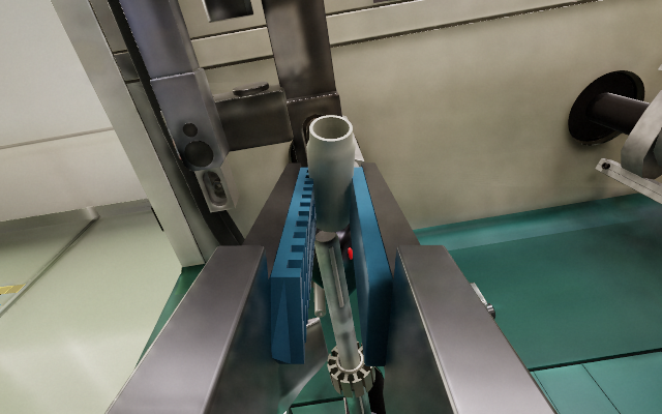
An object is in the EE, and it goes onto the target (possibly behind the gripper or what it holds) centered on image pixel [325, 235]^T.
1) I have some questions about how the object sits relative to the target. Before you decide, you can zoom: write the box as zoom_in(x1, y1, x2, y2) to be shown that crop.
zoom_in(240, 110, 400, 270)
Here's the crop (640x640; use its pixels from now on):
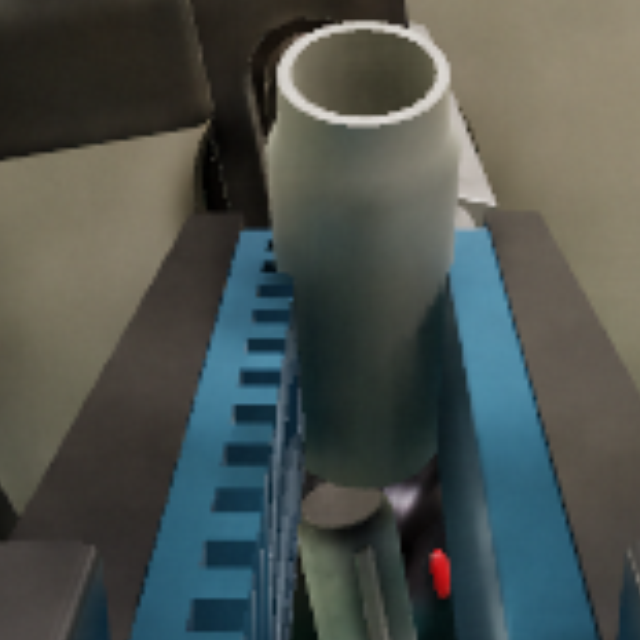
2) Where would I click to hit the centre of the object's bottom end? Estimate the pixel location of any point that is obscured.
(364, 431)
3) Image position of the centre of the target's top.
(340, 501)
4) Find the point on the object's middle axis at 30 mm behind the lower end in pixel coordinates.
(363, 79)
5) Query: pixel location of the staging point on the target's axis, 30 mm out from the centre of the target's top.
(262, 107)
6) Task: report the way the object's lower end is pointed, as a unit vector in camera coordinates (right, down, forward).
[0.00, 0.65, 0.76]
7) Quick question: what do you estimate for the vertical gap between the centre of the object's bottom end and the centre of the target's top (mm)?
5.6 mm
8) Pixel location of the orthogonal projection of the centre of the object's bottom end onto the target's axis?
(328, 438)
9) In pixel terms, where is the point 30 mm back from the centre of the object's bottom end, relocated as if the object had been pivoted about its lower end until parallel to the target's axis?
(287, 10)
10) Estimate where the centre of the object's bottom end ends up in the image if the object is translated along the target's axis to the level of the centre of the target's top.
(375, 494)
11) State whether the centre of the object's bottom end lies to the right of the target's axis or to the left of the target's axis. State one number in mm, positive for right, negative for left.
2.6
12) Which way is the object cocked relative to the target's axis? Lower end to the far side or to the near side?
Far side
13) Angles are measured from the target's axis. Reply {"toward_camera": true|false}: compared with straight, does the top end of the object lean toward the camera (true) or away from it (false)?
{"toward_camera": true}
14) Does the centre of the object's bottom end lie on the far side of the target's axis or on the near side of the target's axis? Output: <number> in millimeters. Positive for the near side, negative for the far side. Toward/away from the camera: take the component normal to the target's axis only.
0.0
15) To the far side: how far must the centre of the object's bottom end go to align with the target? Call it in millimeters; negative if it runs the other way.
0.0
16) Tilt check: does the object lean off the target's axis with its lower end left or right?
Left
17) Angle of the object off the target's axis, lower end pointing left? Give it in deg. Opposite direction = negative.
6.0
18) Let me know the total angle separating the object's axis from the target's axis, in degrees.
20.4°
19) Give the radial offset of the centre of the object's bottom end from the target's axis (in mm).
2.6 mm
